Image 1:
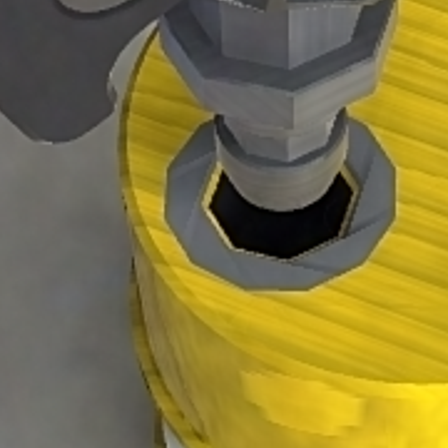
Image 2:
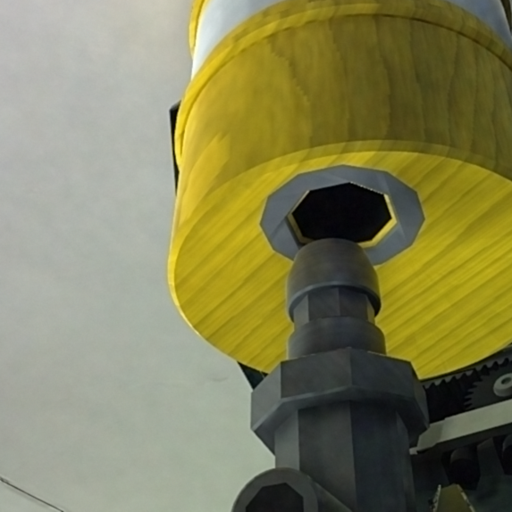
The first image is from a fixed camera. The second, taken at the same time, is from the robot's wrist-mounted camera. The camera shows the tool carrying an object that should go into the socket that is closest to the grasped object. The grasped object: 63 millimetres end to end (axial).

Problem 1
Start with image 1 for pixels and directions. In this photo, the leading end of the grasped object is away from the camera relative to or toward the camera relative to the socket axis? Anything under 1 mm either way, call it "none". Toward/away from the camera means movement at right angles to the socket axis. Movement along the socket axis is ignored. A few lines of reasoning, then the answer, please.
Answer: Image 1: leading end at (282, 170), socket at (280, 194)
Image 2: leading end at (330, 258), socket at (342, 221)
Let g be the gap along the axis, d the offset away from image 1's camera, and s the offset to the right in image 1
s ≈ 0.4 mm
In image 1 it looks 2.1 mm out along the axis: 0.57 g + 0.82 d = 2.1
In image 2 it looks -1.8 mm across the axis (right is positive): 0.98 d - 0.2 s = -1.8
Solving: g = 6.2 mm, d = -1.8 mm
Answer: Toward

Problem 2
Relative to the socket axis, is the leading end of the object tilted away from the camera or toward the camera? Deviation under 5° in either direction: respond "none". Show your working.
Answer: Leading end at (282, 170)
20 mm back along its center line: (279, 30)
If it were straight, that would be at (271, 34)
The difference has a component of 3.5 px away from the camera
At about 9.21 px/mm, that's 3.5 / 9.21 = 0.4 mm
Its tail end leans asin(0.4 / 20) = 1° that way, so its leading end points toward the camera
Answer: none

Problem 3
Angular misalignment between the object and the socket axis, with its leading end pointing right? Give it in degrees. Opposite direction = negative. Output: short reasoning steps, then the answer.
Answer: Leading end at (282, 170)
20 mm back along its center line: (279, 30)
If it were straight, that would be at (271, 34)
The difference has a component of 7.9 px right
At about 11.64 px/mm, that's 7.9 / 11.64 = 0.7 mm
Its tail end leans asin(0.7 / 20) = 2° that way, so its leading end points left
Answer: -2
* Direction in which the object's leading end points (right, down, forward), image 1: [0.01, 0.51, 0.86]
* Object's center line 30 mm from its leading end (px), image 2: (344, 482)
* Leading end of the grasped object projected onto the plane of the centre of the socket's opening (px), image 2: (329, 222)
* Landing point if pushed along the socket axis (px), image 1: (285, 209)

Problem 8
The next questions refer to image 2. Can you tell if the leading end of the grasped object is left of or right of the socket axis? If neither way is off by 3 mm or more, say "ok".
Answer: ok

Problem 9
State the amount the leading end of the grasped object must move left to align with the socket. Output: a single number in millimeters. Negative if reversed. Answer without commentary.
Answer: -1.8
